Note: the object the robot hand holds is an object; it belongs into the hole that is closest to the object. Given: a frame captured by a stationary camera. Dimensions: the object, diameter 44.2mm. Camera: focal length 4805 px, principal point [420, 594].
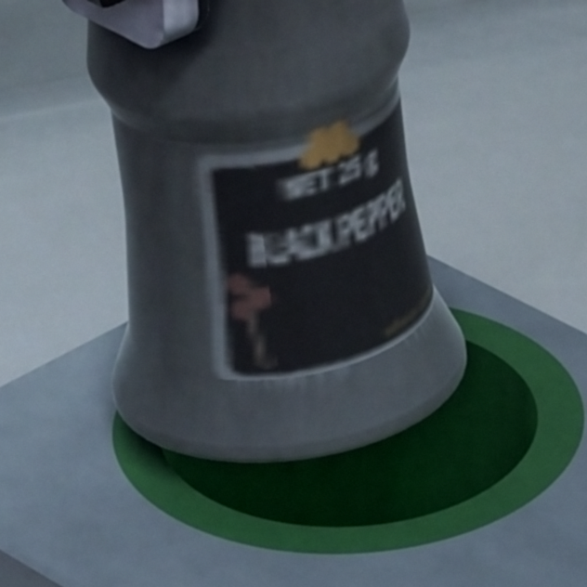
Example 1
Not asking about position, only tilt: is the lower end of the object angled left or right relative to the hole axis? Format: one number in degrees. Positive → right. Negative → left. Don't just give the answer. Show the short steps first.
Lower end at [290, 379]
50 mm back along its center line: [244, 9]
If it were straight, that would be at [270, 23]
The difference has a component of 26.0 px left
At about 8.4 px/mm, that's 26.0 / 8.4 = 3.1 mm
Its tail end leans asin(3.1 / 50) = 4° that way, so its lower end points right
So: 4

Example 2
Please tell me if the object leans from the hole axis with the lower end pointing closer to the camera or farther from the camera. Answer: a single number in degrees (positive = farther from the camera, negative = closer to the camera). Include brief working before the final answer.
If it were straight, the object would be seen about 58° from end-on
It's seen about 63° from end-on
Its tail end leans 63 - 58 = 5° farther from the camera, so its lower end points closer to the camera
So: -5

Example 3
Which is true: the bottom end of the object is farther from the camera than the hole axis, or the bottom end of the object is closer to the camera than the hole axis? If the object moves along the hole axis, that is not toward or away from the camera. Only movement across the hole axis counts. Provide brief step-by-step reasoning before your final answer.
Lower end at [290, 379], hole at [348, 421]
Gap along the axis ≈ 4.8 mm
Pushed straight in, it lands at [292, 412]
Its miss has a component of 11.2 px farther from the camera
Scale that way ≈ 4.32 px/mm
Offset = 11.2 / 4.32 = 2.6 mm
So: farther

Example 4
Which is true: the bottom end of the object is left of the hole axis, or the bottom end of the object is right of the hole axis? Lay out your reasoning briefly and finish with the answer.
Lower end at [290, 379], hole at [348, 421]
Gap along the axis ≈ 4.8 mm
Pushed straight in, it lands at [292, 412]
Its miss has a component of 55.4 px left
Scale that way ≈ 8.0 px/mm
Offset = 55.4 / 8.0 = 6.9 mm
So: left

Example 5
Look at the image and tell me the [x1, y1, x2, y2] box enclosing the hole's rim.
[159, 321, 537, 527]

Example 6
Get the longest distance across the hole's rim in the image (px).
379

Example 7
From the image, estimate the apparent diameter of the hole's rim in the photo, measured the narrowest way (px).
204

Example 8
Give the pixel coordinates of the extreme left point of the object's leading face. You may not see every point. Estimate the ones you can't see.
[114, 398]

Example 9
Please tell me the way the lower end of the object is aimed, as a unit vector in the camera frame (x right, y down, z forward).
[0.10, 0.86, 0.50]

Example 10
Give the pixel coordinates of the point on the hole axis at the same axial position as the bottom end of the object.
[346, 388]
